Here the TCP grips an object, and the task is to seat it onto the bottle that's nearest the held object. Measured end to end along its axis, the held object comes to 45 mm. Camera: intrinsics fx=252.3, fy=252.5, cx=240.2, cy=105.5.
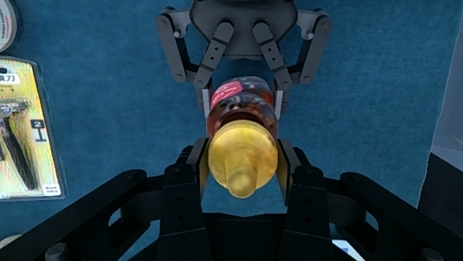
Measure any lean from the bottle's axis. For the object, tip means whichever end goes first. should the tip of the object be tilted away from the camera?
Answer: no
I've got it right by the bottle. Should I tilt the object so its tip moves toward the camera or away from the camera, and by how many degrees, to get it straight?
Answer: Tip toward the camera, 7.5°
